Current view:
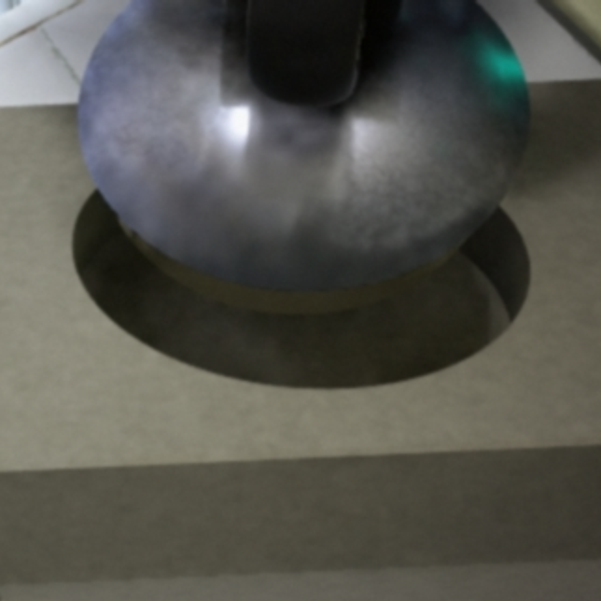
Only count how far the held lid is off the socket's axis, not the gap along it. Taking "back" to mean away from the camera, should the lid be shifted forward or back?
forward
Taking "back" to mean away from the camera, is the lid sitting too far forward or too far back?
too far back
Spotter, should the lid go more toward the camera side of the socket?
Yes
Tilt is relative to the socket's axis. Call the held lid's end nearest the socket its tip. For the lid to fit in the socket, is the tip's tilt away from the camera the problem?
Yes
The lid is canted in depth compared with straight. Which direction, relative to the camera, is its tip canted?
Away from the camera
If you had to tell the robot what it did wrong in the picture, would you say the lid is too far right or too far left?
I'd say it's too far left.
